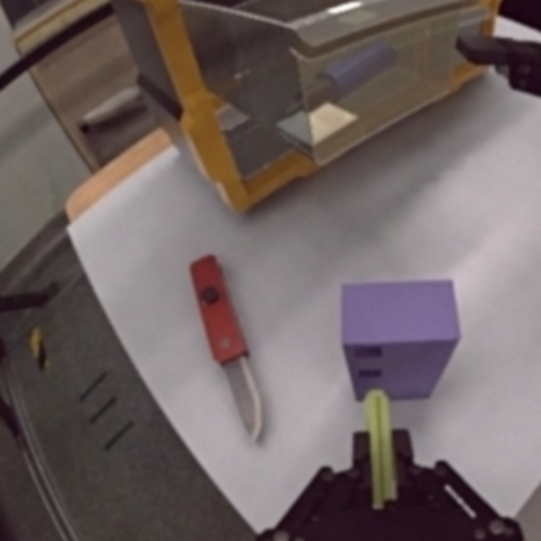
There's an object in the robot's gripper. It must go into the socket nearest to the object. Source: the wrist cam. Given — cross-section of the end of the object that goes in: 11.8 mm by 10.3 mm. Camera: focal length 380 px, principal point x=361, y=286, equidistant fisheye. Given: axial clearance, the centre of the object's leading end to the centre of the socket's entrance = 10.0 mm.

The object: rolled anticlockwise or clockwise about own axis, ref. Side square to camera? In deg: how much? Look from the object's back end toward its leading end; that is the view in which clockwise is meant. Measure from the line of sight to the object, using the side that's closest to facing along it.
Can't tell exactly from this view: probably between 38 degrees clockwise and 7 degrees clockwise. A closer look or another angle would help.
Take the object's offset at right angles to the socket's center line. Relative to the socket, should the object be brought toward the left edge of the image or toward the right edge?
It should be brought toward the left edge.
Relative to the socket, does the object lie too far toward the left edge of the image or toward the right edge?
It lies too far toward the right edge.
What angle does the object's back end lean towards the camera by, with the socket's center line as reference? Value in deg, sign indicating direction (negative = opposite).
-1
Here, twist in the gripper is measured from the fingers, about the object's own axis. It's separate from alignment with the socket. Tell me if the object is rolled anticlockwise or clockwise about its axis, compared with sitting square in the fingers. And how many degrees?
Hard to tell from this view: somewhere between 28 degrees clockwise and 3 degrees anticlockwise. I'd look again from closer, or from another side.
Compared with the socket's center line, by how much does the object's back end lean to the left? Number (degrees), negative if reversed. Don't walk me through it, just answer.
-1
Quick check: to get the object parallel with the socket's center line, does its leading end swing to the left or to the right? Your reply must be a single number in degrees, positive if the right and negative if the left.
1
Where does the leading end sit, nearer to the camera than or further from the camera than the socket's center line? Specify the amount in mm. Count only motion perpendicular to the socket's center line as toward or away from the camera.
Hard to tell from this view: somewhere between 3.0 mm nearer and 9.0 mm further. A closer look or another angle would help.
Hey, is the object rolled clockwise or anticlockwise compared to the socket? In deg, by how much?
Can't tell exactly from this view: probably between 22 degrees clockwise and 9 degrees anticlockwise. A closer look or another angle would help.
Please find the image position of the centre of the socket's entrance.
x=369, y=373
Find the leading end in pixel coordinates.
x=375, y=392
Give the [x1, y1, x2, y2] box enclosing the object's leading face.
[366, 389, 384, 394]
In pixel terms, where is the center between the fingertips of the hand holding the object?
x=380, y=436
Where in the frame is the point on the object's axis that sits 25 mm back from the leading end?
x=377, y=442
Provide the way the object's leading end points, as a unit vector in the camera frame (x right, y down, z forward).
[-0.04, -0.88, 0.48]
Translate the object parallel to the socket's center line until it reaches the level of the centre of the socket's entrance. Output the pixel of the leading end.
x=374, y=372
